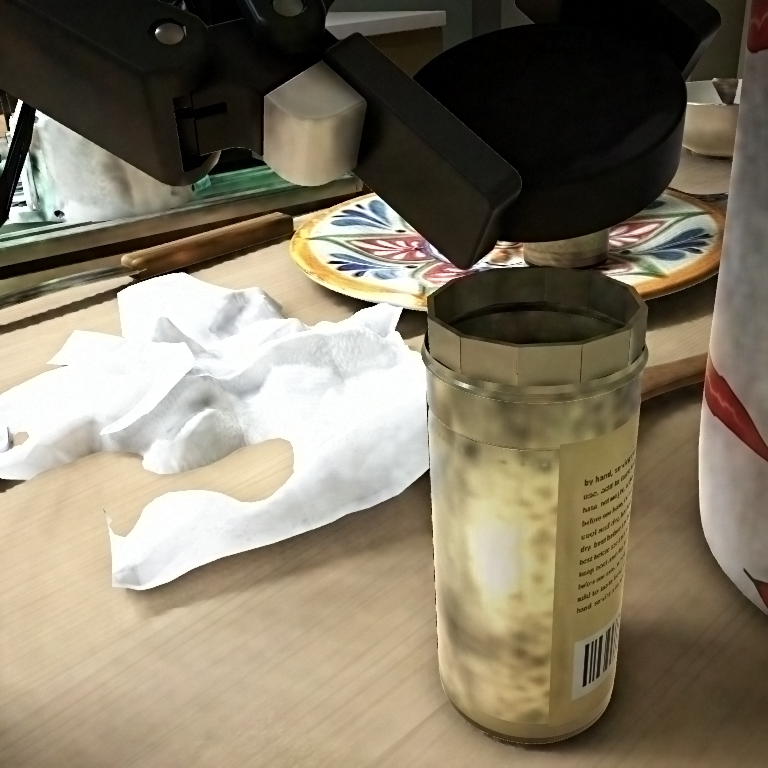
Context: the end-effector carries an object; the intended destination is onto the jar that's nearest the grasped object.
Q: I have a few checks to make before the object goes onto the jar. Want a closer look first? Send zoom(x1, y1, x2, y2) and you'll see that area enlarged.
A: zoom(340, 0, 760, 420)
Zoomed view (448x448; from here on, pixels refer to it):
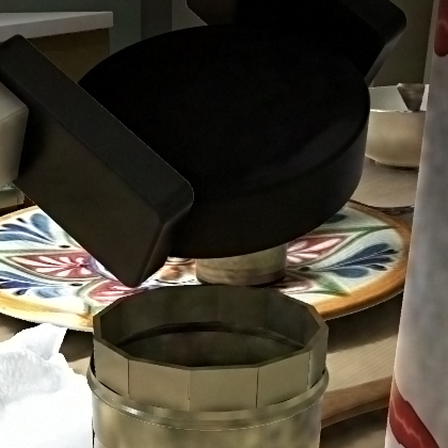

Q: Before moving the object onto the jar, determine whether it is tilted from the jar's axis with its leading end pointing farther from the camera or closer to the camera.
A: Farther

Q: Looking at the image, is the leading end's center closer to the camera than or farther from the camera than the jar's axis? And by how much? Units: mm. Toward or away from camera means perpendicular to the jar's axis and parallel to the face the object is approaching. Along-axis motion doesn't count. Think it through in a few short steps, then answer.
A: Leading end at [210, 161], jar at [206, 321]
Gap along the axis ≈ 29.9 mm
Pushed straight on, it lands at [207, 322]
Its miss has a component of 0.3 px closer to the camera
Scale that way ≈ 1.97 px/mm
Offset = 0.3 / 1.97 = 0.2 mm
So: Closer, 0.2 mm
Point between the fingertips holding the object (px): [282, 167]
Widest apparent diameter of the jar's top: 232 px
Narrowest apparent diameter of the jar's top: 86 px
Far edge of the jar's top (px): [207, 283]
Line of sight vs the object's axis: 54°
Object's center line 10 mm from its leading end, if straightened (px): [212, 101]
